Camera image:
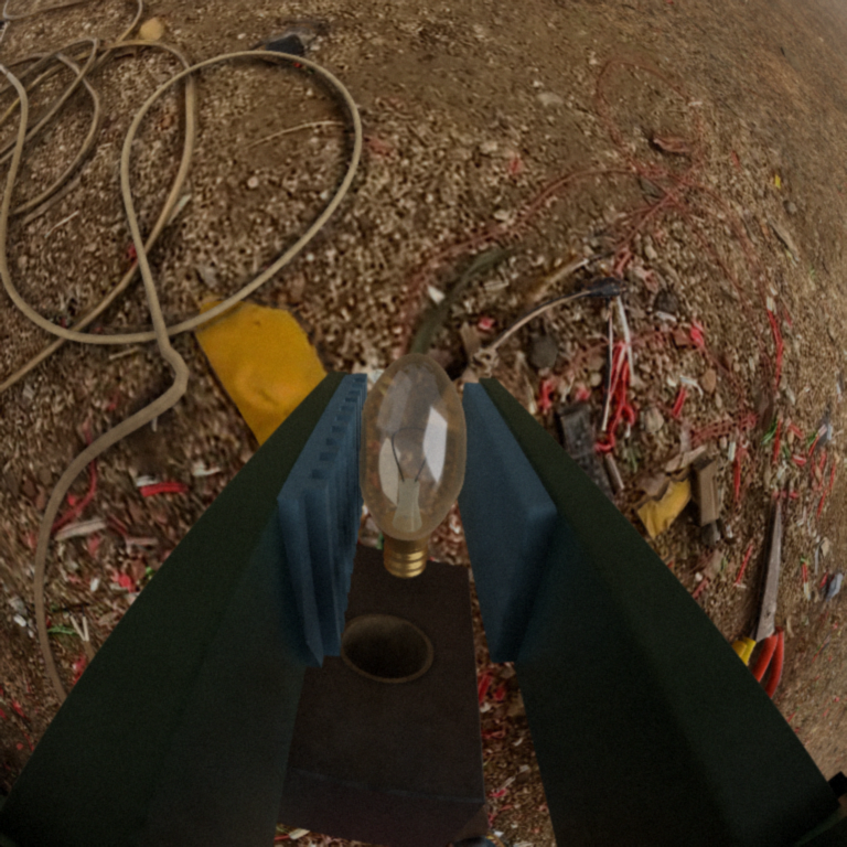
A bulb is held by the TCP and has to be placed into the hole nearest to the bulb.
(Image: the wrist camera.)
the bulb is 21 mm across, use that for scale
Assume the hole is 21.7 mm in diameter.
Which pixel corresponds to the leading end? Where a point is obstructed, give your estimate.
[404, 572]
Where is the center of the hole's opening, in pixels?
[385, 645]
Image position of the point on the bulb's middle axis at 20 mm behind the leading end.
[408, 496]
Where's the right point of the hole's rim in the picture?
[428, 655]
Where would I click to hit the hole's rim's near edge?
[377, 676]
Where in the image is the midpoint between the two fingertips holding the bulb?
[410, 434]
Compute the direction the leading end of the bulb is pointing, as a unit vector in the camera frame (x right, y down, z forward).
[-0.07, 0.92, 0.37]
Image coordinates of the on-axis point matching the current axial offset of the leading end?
[404, 572]
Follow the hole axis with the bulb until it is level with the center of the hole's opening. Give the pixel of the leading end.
[385, 646]
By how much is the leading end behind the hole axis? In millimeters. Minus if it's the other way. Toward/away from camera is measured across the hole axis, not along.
-0.2
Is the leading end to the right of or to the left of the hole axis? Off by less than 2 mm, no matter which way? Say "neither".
neither
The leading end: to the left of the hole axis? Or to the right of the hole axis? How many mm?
0.1 mm left
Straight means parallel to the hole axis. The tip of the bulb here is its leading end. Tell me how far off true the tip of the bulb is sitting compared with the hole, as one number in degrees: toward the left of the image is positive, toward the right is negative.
-8°
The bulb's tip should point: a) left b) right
a
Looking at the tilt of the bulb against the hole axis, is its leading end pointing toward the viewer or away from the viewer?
away
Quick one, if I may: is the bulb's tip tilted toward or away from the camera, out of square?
Away
